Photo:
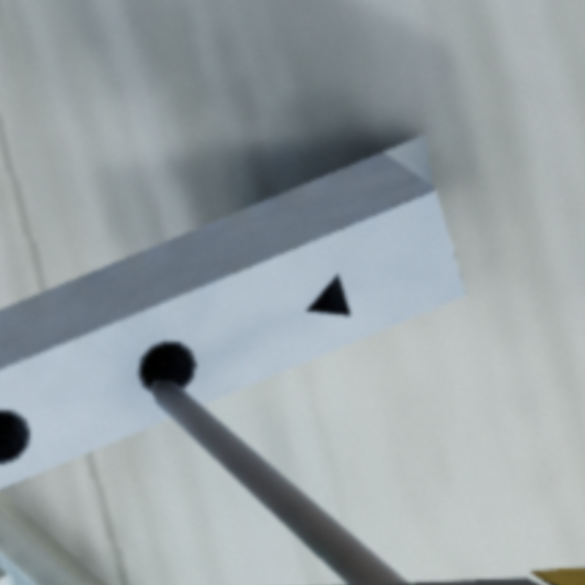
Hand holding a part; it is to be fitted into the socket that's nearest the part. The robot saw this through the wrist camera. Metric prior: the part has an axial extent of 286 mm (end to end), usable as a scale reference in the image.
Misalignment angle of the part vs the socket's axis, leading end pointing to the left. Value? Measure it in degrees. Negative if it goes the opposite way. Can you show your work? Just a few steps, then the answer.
Leading end at [155, 384]
50 mm back along its center line: [233, 453]
If it were straight, that would be at [248, 516]
The difference has a component of 16.5 px to the left
At about 6.52 px/mm, that's 16.5 / 6.52 = 2.5 mm
Its rear end leans asin(2.5 / 50) = 3° that way, so its leading end points to the right
So: -3
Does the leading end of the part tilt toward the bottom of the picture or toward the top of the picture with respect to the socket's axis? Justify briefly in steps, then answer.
Leading end at [155, 384]
50 mm back along its center line: [233, 453]
If it were straight, that would be at [248, 516]
The difference has a component of 61.2 px toward the top of the picture
At about 6.17 px/mm, that's 61.2 / 6.17 = 9.9 mm
Its rear end leans asin(9.9 / 50) = 11° that way, so its leading end points toward the bottom of the picture
So: down
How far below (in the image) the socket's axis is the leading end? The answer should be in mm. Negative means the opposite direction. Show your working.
Leading end at [155, 384], socket at [167, 368]
Gap along the axis ≈ 0.4 mm
Pushed straight in, it lands at [155, 383]
Its miss has a component of 14.2 px toward the bottom of the picture
Scale that way ≈ 5.3 px/mm
Offset = 14.2 / 5.3 = 2.7 mm
So: +2.7
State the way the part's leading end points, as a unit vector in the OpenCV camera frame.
[-0.10, -0.07, 0.99]
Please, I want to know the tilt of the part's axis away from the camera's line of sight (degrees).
18 deg
